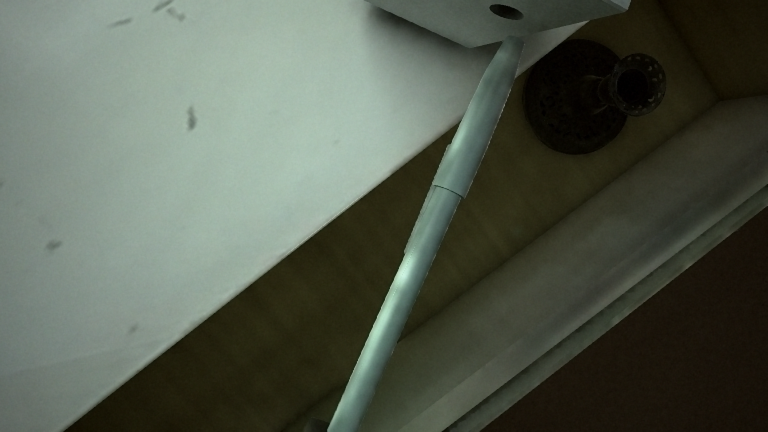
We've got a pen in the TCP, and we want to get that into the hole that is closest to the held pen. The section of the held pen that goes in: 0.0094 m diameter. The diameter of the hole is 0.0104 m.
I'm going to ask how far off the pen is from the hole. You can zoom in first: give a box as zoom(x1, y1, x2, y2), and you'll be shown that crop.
zoom(430, 0, 600, 170)
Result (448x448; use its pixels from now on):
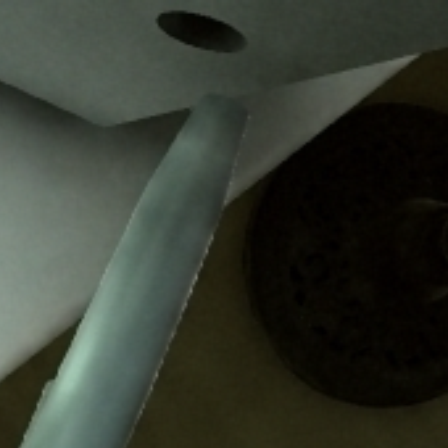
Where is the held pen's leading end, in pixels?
(224, 108)
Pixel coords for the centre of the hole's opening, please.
(201, 32)
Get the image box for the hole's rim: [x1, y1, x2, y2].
[156, 11, 247, 52]
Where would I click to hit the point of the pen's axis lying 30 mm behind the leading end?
(121, 342)
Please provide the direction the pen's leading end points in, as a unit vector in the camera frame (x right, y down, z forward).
[0.41, -0.91, 0.08]
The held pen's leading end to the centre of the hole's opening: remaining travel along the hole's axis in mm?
5 mm
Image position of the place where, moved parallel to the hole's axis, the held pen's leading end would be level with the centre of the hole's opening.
(238, 66)
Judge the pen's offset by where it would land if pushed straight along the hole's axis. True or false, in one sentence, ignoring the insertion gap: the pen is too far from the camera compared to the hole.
True, it is too far from the camera.
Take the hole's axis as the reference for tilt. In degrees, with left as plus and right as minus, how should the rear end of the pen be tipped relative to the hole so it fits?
-4.8°
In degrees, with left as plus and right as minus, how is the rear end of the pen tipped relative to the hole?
+4.8°
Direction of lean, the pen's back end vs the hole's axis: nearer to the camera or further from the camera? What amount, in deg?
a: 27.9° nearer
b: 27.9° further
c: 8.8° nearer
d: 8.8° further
c
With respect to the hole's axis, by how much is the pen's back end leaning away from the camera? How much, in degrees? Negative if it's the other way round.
-8.8
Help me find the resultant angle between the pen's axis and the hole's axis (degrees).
10.0°
